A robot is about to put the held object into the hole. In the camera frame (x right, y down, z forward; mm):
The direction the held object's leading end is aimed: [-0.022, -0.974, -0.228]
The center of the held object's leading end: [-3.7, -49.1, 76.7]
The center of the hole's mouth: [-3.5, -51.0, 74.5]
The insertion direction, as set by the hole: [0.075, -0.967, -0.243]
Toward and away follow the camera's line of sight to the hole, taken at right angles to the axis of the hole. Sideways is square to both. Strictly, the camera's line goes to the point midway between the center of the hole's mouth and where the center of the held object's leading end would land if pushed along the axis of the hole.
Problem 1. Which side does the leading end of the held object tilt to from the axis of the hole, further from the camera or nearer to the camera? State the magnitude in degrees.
further, 1 deg

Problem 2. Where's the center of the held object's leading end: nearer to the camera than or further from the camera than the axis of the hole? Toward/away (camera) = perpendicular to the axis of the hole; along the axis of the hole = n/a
further

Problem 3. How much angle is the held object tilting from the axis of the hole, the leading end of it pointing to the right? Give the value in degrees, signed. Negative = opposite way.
-5
